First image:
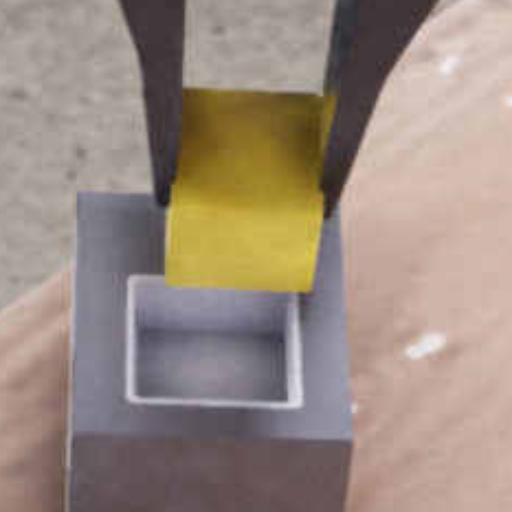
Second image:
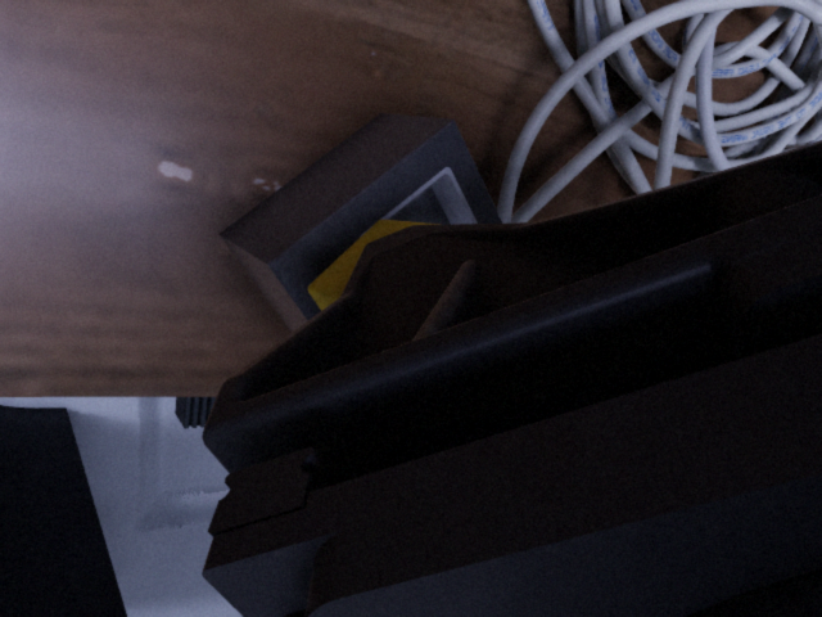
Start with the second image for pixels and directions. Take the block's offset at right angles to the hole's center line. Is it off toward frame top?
No
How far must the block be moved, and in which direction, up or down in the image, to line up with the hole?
15.8 mm up
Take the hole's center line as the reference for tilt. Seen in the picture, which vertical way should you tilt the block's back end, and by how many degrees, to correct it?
Down, 9°
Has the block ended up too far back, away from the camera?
No
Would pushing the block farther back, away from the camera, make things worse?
No
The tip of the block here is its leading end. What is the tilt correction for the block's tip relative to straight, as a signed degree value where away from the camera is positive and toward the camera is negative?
+6°
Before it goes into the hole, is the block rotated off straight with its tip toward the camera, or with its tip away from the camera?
It's rotated with its tip toward the camera.
